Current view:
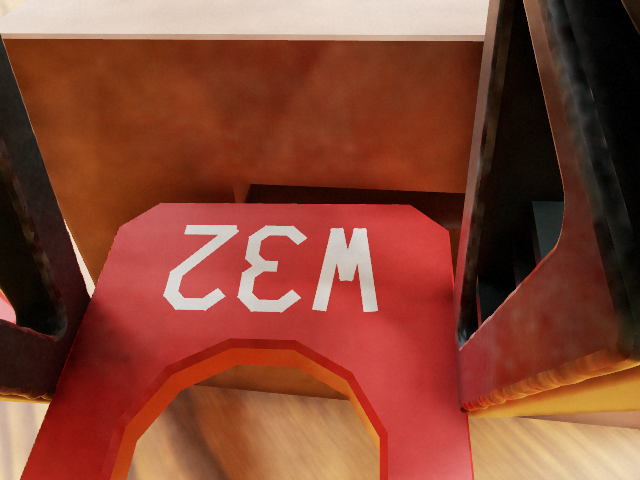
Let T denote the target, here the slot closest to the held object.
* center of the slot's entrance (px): [389, 207]
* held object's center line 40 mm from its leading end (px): [253, 435]
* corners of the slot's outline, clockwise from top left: [232, 183], [561, 197], [551, 233], [238, 216]
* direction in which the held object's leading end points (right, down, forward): [0.07, -0.76, 0.64]
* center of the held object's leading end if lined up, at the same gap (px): [387, 220]
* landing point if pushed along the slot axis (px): [289, 203]
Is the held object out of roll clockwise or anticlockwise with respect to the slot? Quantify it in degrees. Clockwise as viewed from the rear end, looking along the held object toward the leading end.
clockwise, 1 degree
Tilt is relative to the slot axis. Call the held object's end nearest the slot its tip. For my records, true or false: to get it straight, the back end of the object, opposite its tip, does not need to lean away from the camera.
True
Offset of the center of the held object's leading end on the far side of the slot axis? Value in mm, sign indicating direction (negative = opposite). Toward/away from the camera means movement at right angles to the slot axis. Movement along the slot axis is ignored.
3.7
